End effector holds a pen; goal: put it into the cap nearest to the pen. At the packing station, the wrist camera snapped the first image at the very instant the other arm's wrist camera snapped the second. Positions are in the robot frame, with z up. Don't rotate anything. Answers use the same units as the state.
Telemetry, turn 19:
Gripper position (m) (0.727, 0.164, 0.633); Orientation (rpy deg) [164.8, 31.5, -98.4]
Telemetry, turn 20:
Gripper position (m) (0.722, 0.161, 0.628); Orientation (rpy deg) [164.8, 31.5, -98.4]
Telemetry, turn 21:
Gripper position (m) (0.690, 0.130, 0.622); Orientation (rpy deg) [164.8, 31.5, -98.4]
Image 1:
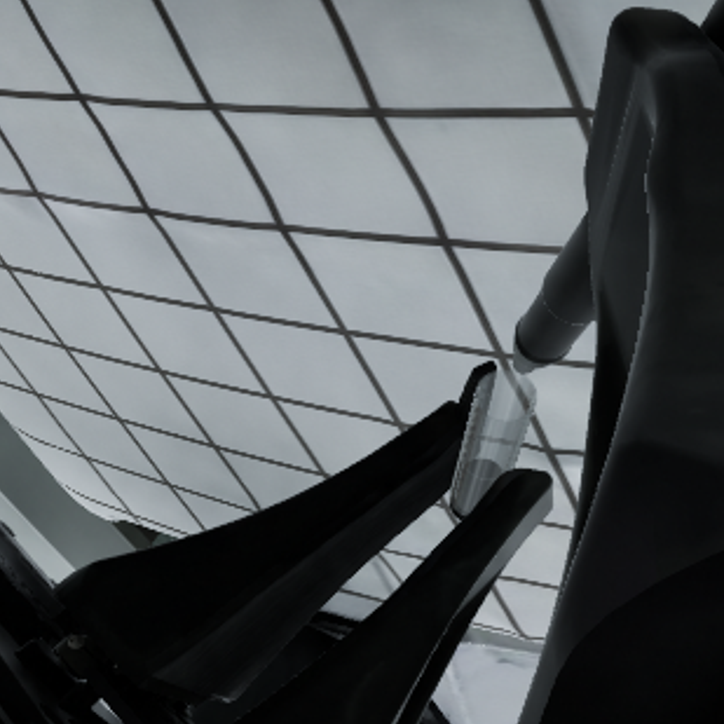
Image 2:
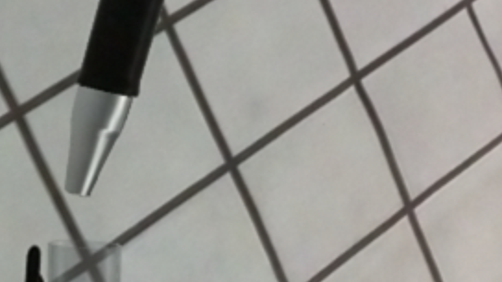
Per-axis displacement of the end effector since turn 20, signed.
(-0.032, -0.031, -0.006)
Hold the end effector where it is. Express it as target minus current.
(0.000, 0.000, 0.000)
